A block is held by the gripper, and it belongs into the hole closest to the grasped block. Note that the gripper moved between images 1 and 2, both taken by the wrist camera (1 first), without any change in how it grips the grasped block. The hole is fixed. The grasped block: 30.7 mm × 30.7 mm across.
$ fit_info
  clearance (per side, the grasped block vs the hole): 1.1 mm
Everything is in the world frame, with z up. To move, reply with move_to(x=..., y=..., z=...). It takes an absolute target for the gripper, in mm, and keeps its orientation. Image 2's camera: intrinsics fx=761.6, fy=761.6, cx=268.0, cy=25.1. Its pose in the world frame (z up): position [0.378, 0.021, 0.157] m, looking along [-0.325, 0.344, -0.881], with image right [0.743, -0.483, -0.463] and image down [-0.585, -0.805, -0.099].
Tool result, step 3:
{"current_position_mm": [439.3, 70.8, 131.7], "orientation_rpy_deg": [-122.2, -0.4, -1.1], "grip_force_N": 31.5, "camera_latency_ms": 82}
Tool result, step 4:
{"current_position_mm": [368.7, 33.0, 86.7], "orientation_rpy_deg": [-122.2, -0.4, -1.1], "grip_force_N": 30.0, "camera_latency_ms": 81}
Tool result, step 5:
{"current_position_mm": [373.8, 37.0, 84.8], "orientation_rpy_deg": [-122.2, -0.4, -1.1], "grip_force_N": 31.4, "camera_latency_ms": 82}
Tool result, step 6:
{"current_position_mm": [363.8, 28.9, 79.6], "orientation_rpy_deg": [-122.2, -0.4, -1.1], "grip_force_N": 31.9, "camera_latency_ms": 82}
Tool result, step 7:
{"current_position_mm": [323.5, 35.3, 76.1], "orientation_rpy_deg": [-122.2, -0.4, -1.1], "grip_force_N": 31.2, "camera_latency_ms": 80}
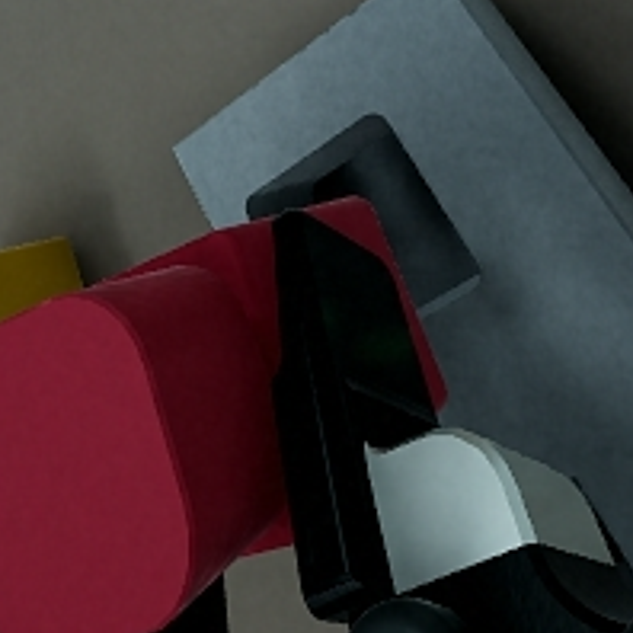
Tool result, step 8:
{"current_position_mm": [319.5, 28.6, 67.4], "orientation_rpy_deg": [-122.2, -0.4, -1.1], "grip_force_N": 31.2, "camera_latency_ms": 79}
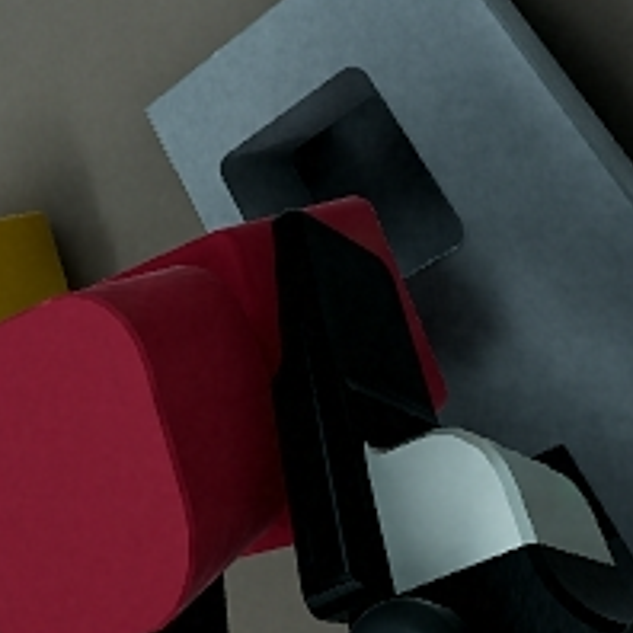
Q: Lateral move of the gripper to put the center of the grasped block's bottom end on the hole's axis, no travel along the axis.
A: move_to(x=327.2, y=44.6, z=67.4)
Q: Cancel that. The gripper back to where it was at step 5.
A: move_to(x=373.8, y=37.0, z=84.8)
